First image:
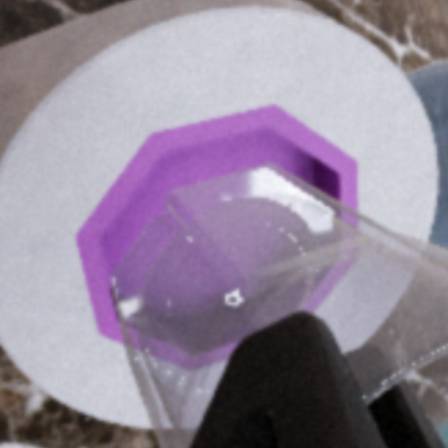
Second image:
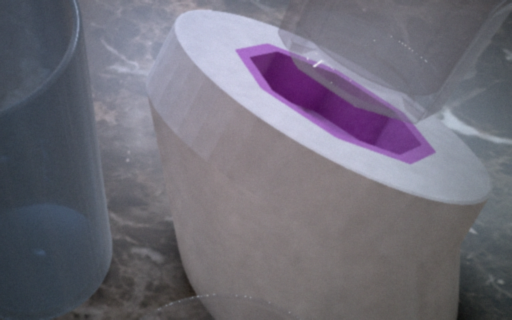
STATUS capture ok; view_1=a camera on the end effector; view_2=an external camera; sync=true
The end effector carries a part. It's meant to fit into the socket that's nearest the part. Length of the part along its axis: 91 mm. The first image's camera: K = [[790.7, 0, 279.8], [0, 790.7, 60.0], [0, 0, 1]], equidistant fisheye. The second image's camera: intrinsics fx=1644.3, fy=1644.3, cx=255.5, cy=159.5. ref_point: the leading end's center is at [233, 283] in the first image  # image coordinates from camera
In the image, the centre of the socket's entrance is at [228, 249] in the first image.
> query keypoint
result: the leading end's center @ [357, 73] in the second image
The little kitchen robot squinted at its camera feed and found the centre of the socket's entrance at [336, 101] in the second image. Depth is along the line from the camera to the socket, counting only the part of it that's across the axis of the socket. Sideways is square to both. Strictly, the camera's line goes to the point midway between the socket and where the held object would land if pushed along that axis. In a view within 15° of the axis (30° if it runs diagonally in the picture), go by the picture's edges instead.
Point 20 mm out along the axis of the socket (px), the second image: [362, 55]
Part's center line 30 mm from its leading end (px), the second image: [395, 4]
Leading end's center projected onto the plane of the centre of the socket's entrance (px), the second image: [342, 101]
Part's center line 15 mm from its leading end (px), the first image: [258, 312]
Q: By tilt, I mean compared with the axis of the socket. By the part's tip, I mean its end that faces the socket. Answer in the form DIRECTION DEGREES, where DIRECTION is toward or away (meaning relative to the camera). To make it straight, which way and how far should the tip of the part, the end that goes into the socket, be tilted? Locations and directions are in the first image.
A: toward 3
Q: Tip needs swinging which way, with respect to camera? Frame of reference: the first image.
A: Toward the camera.
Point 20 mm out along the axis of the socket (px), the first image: [256, 290]
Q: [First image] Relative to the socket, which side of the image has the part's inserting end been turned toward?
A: Left
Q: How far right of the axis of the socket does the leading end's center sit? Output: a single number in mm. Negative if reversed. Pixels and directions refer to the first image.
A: -4
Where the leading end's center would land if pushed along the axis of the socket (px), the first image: [217, 257]
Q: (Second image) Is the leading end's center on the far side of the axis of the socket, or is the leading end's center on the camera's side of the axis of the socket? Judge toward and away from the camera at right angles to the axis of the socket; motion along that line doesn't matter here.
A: Far side
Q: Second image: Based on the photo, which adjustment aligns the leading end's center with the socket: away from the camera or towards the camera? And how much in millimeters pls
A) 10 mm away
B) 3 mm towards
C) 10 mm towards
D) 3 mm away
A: B
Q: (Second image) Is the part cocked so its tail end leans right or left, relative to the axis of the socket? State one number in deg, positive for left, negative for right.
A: 1
